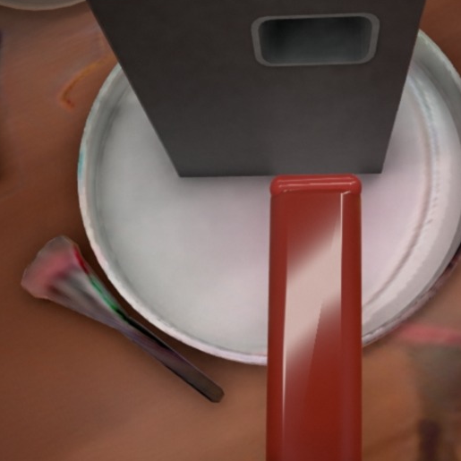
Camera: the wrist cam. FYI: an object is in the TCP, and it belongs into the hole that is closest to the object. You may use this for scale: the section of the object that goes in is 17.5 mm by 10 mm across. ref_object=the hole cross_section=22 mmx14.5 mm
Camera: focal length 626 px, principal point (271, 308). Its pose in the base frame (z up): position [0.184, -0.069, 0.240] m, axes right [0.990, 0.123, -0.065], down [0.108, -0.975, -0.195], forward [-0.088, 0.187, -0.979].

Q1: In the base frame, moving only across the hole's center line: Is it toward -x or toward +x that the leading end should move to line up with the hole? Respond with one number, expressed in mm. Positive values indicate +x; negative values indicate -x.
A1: 0

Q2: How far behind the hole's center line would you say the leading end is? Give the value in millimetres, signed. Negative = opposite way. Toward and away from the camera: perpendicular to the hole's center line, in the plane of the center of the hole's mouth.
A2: +2

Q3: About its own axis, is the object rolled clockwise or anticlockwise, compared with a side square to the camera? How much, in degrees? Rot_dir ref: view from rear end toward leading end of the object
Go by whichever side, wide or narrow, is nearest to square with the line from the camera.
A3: Anticlockwise, 1 deg

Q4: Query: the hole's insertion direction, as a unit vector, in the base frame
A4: [-0.11, 0.99, 0.00]

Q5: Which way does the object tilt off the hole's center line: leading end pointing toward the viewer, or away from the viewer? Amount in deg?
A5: Toward, 3 deg

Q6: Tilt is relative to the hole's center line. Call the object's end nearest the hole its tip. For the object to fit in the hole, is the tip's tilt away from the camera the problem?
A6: No

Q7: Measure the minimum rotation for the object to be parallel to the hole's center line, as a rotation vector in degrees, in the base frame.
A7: [-3, 0, 1]

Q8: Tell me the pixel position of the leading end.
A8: (315, 180)

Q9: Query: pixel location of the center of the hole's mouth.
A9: (314, 41)

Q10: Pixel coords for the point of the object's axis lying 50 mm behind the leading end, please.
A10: (313, 442)

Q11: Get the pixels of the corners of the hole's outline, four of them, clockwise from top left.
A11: (256, 19), (374, 15), (367, 60), (262, 64)

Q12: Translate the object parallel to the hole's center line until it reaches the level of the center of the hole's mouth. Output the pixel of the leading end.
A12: (314, 48)
